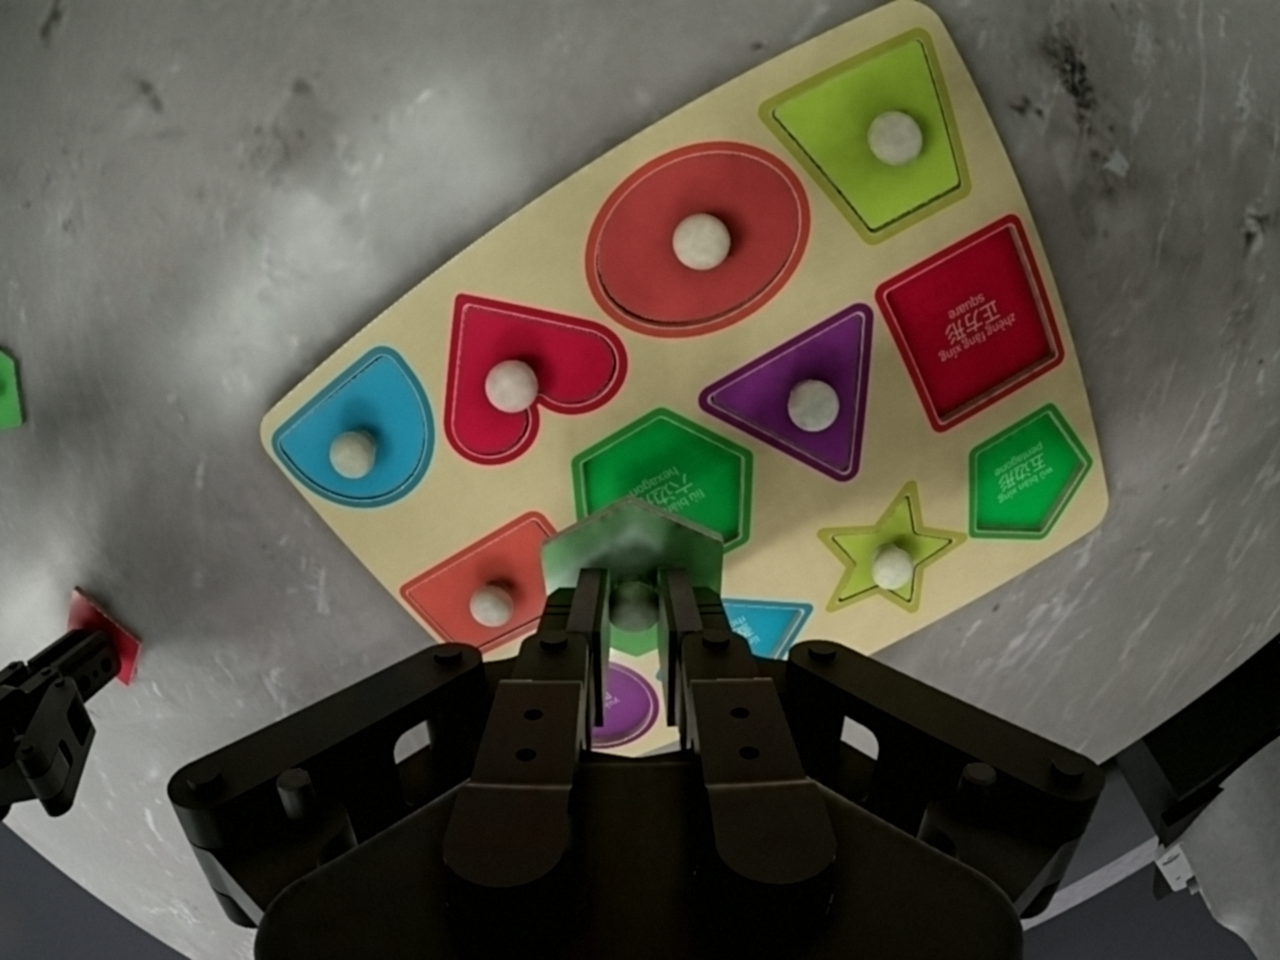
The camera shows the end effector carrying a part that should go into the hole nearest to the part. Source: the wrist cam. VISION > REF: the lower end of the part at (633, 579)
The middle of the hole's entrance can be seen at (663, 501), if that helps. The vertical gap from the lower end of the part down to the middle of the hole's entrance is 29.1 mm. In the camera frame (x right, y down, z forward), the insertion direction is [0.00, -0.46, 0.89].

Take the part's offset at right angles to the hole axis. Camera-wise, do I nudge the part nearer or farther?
nearer

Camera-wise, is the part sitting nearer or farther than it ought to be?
farther

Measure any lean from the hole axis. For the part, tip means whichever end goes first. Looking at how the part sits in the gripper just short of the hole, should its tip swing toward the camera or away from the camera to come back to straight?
Its tip should swing 3° away from the camera.

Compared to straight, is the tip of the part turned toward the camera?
Yes

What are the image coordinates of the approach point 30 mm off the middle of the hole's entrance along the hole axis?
(666, 561)

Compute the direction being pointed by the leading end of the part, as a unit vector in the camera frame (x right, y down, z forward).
[-0.02, -0.51, 0.86]

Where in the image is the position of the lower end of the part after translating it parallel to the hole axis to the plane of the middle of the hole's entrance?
(634, 519)

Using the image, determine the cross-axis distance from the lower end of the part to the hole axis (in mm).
10.2 mm
